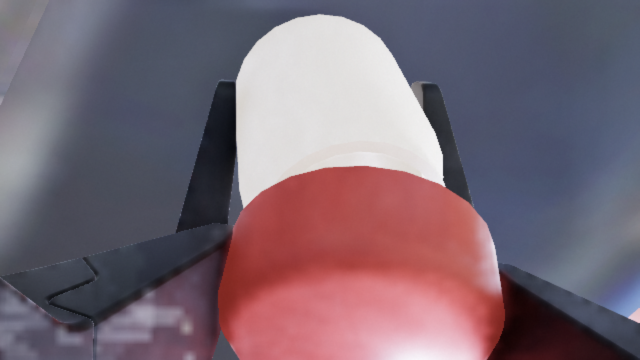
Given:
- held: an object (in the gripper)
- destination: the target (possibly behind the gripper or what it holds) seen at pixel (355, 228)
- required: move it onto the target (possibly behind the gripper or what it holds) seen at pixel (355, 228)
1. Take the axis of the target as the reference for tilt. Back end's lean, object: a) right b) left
b

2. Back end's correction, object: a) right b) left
a

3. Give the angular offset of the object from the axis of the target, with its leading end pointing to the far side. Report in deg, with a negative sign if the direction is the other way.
-10

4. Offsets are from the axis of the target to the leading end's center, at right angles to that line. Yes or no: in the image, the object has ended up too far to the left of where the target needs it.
Yes

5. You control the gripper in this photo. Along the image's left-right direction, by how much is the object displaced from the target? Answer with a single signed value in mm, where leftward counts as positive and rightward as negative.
+0.7 mm

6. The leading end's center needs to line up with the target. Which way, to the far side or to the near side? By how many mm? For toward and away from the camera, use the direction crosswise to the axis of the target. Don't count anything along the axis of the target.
0.3 mm to the far side

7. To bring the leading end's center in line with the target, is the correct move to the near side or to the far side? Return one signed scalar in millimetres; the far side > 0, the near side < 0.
0.3

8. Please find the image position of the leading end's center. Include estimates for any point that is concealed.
[359, 261]

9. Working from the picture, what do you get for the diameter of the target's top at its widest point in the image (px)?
198

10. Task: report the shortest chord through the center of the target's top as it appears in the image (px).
157

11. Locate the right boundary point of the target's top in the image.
[451, 202]

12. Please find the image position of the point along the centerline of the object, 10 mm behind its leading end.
[357, 314]

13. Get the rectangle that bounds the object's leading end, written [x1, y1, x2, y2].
[230, 165, 494, 332]

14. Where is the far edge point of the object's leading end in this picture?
[384, 332]

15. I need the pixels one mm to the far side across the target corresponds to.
4.6

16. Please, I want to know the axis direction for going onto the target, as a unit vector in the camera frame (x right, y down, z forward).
[-0.11, -0.51, 0.85]

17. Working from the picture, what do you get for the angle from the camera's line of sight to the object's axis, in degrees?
52

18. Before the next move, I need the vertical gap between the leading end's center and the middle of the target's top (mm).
9.2

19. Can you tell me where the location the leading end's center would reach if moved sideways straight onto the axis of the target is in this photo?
[364, 261]

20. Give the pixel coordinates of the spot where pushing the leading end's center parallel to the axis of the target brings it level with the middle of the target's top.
[351, 227]
